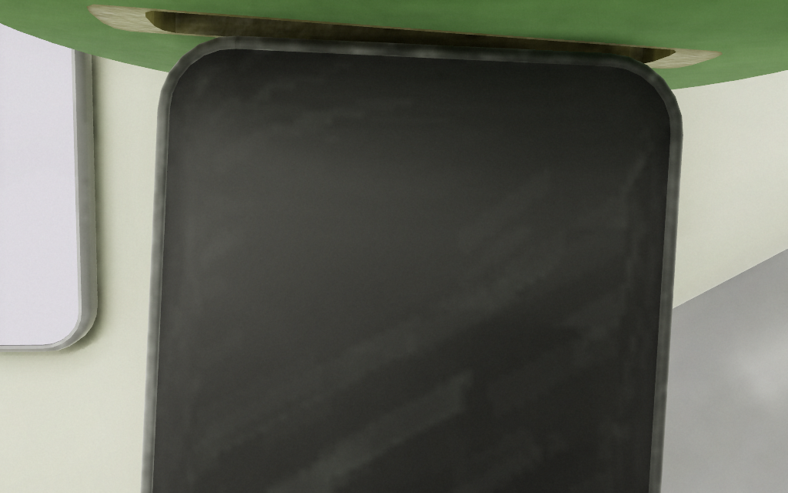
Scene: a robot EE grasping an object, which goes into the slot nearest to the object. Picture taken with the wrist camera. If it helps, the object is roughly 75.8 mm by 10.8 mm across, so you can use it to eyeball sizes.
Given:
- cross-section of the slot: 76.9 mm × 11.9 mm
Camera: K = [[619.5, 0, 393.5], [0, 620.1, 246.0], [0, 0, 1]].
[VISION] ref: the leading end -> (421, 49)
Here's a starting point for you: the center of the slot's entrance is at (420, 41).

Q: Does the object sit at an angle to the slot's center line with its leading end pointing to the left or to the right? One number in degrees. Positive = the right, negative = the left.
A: 1
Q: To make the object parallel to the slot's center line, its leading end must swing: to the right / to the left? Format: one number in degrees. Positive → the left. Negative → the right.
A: 1
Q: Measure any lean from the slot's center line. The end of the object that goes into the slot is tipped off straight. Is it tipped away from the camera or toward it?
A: away
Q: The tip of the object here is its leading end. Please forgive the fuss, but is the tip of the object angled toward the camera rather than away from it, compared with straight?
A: No
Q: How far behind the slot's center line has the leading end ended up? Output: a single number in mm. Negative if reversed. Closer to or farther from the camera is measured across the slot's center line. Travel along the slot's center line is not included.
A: -0.1
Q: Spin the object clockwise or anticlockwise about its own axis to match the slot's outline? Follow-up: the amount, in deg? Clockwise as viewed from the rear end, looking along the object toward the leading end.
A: 9 degrees clockwise
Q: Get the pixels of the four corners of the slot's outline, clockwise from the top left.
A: (138, 9), (684, 50), (641, 65), (159, 31)
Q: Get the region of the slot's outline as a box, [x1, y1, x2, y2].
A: [138, 9, 684, 65]
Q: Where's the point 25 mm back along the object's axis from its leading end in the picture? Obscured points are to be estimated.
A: (412, 217)
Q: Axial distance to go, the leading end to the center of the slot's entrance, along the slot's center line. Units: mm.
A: 1.2 mm
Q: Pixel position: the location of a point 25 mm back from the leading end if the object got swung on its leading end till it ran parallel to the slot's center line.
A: (414, 217)
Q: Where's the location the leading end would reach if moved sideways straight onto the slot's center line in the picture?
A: (420, 49)
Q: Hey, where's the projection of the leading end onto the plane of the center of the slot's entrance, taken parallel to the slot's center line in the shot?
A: (422, 41)
